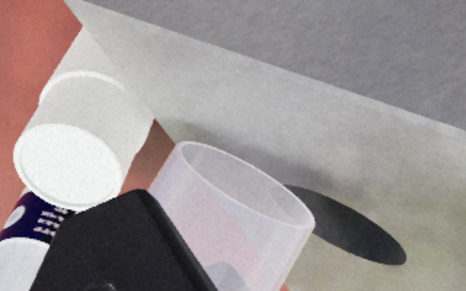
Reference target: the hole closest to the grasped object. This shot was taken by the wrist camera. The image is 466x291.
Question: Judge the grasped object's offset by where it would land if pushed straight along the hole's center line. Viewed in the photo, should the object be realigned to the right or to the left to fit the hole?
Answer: Right

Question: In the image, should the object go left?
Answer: No

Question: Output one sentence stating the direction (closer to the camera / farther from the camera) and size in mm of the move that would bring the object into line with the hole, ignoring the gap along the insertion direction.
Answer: Move it 8.9 mm farther from the camera.

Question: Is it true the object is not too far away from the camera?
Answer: Yes
